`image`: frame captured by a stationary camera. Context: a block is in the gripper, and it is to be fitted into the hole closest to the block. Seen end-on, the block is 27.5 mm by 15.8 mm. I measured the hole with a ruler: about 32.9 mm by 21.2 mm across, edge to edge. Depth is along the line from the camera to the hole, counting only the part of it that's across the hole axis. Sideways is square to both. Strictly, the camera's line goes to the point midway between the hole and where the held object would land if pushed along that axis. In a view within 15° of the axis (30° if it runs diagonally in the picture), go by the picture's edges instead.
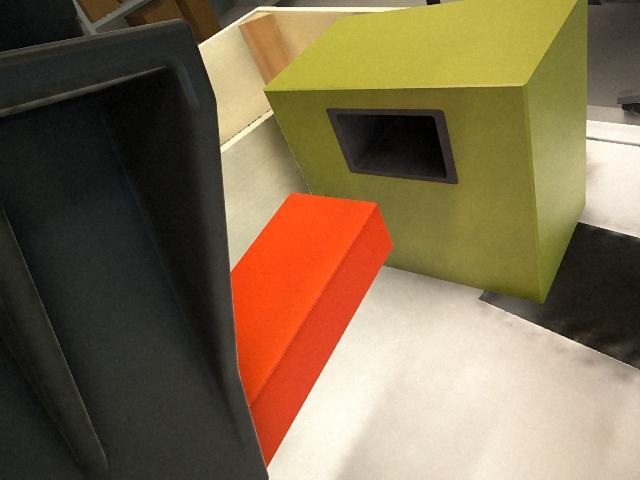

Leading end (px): [341, 217]
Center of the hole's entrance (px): [390, 145]
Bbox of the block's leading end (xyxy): [290, 191, 394, 245]
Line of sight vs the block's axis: 58.1 degrees
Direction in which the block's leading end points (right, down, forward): [0.49, -0.73, 0.47]
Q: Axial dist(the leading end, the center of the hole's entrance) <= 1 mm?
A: No
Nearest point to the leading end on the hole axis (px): [336, 214]
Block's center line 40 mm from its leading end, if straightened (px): [250, 336]
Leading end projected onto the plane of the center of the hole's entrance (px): [395, 147]
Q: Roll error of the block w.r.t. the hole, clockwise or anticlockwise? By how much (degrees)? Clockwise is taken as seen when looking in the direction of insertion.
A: Clockwise, 0.4 degrees
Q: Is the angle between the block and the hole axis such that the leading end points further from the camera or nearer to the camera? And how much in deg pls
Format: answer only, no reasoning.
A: Nearer, 0.1 degrees
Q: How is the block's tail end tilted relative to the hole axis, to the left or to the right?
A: Right
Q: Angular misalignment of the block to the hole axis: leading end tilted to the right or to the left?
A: Left
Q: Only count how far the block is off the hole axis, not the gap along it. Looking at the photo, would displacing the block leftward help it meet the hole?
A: Yes
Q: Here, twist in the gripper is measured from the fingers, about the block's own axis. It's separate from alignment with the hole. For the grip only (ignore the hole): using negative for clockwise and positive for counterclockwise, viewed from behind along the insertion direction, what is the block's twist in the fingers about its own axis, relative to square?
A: -7.2°
